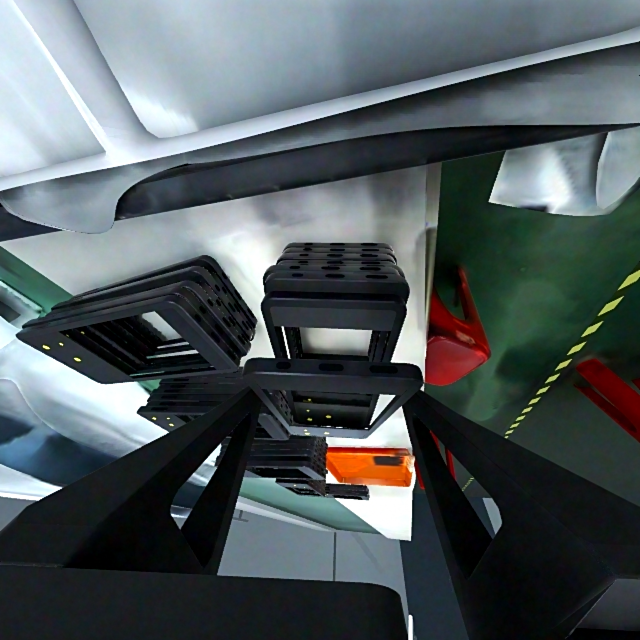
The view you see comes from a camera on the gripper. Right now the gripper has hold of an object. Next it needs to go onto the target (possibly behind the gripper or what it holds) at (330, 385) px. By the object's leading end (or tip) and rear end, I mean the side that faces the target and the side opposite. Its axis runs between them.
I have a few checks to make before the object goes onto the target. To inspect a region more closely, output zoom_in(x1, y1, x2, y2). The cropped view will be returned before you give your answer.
zoom_in(160, 150, 500, 490)
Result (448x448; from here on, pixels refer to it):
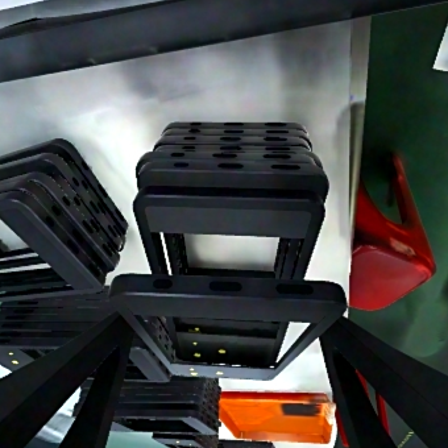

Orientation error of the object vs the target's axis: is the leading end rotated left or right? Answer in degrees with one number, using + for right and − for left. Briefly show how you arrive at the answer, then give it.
Leading end at x=223, y=342
10 mm back along its center line: x=222, y=362
If it were straight, that would be at x=222, y=361
The difference has a component of 0.6 px right
At about 1.93 px/mm, that's 0.6 / 1.93 = 0.3 mm
Its rear end leans asin(0.3 / 10) = 2° that way, so its leading end points left
=> -2

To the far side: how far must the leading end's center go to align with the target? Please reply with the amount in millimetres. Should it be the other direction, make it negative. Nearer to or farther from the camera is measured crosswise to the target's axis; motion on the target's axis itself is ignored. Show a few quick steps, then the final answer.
Leading end at x=223, y=342, target at x=225, y=310
Gap along the axis ≈ 15.9 mm
Pushed straight on, it lands at x=224, y=315
Its miss has a component of 4.5 px to the far side
Scale that way ≈ 0.88 px/mm
Offset = 4.5 / 0.88 = 5.1 mm
=> -5.1

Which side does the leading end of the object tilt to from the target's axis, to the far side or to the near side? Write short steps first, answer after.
Leading end at x=223, y=342
10 mm back along its center line: x=222, y=362
If it were straight, that would be at x=222, y=361
The difference has a component of 1.3 px to the far side
At about 0.75 px/mm, that's 1.3 / 0.75 = 1.7 mm
Its rear end leans asin(1.7 / 10) = 10° that way, so its leading end points to the near side
=> near side

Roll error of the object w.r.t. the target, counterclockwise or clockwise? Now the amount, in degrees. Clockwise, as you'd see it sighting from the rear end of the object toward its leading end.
1° clockwise
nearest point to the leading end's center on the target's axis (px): x=223, y=337
